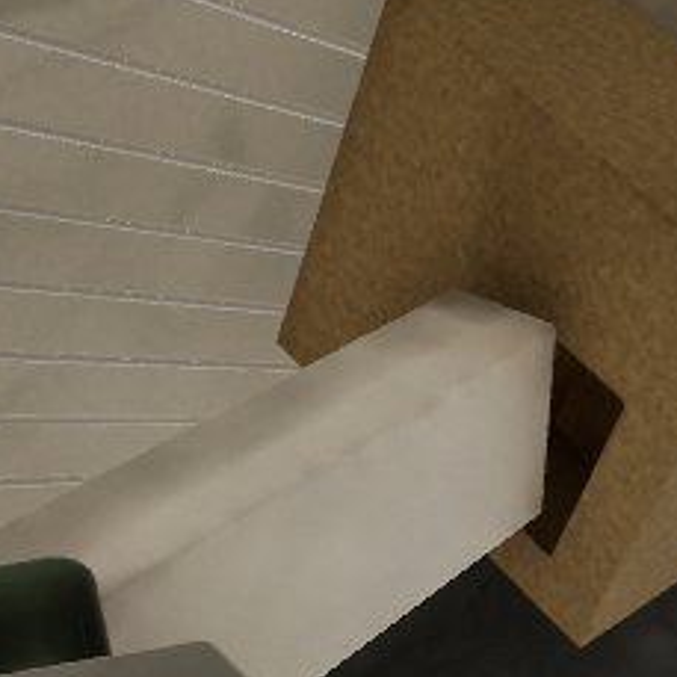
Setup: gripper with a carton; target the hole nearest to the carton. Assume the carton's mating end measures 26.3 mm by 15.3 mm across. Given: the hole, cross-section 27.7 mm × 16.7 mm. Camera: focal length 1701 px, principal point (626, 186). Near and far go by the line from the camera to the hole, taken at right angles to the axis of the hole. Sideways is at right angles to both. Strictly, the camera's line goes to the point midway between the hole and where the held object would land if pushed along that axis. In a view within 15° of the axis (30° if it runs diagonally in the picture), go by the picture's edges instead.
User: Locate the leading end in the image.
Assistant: (499, 400)
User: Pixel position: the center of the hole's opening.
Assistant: (539, 438)
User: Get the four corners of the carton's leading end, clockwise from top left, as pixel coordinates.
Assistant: (455, 285), (559, 323), (543, 513), (445, 471)
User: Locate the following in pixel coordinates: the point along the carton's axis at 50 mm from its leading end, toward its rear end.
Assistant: (205, 586)
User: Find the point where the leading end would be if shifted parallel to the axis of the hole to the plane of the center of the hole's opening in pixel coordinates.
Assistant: (508, 395)
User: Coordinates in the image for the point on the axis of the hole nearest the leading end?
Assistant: (531, 443)
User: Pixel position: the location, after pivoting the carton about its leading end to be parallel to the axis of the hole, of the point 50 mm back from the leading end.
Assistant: (164, 564)
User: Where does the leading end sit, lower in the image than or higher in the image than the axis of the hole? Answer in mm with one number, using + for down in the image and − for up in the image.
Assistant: -6
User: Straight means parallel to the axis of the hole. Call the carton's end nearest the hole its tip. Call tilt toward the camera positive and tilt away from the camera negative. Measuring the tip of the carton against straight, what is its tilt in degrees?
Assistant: -5°
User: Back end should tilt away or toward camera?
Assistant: away
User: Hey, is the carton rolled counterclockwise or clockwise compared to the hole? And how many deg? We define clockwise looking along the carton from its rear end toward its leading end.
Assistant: Counterclockwise, 20°
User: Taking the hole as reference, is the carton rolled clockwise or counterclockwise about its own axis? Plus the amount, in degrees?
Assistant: Counterclockwise, 20°
